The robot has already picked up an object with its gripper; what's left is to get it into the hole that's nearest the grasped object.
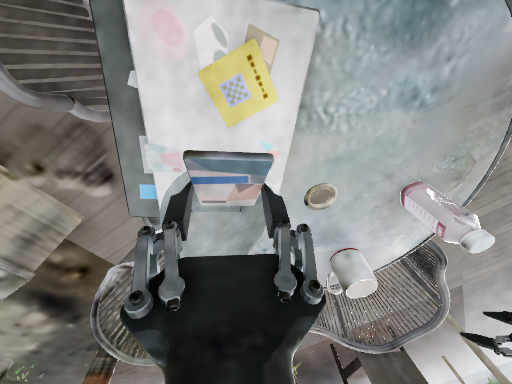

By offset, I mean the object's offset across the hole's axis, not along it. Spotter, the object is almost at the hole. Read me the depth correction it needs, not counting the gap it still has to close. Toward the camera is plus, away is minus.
-2 mm

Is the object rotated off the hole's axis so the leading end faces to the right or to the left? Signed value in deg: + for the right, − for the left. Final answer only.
-1

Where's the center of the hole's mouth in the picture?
(215, 208)

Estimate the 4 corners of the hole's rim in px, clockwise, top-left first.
(189, 205), (241, 205), (241, 211), (189, 211)

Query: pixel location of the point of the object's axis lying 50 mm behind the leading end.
(228, 187)

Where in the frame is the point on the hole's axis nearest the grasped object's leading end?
(214, 202)

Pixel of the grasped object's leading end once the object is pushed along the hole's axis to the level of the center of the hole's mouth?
(227, 209)
